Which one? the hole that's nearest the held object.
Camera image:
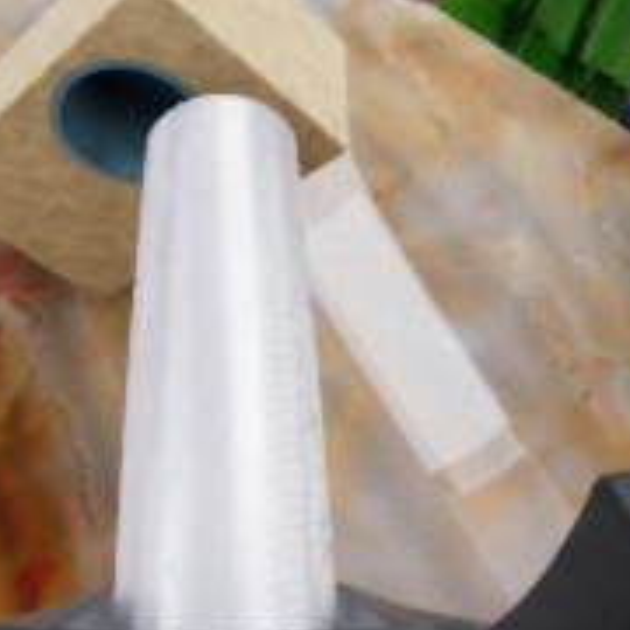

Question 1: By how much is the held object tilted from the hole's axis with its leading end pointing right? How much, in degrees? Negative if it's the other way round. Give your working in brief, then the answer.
Leading end at (221, 149)
50 mm back along its center line: (222, 299)
If it were straight, that would be at (201, 296)
The difference has a component of 20.8 px right
At about 4.28 px/mm, that's 20.8 / 4.28 = 4.9 mm
Its rear end leans asin(4.9 / 50) = 6° that way, so its leading end points left
=> -6
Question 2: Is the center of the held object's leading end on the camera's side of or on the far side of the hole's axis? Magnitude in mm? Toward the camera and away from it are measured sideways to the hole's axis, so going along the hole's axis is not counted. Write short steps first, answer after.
Leading end at (221, 149), hole at (128, 124)
Gap along the axis ≈ 12.0 mm
Pushed straight in, it lands at (225, 120)
Its miss has a component of 23.2 px towards the camera
Scale that way ≈ 2.56 px/mm
Offset = 23.2 / 2.56 = 9.1 mm
=> 9.1 mm to the camera's side
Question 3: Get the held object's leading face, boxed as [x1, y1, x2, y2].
[147, 92, 295, 199]
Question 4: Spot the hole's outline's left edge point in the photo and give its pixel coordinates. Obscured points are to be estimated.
(59, 110)
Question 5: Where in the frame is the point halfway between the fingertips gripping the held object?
(219, 602)
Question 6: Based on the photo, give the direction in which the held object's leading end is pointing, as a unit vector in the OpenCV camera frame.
[-0.02, -0.71, 0.71]
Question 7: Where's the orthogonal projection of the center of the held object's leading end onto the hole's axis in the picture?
(120, 152)
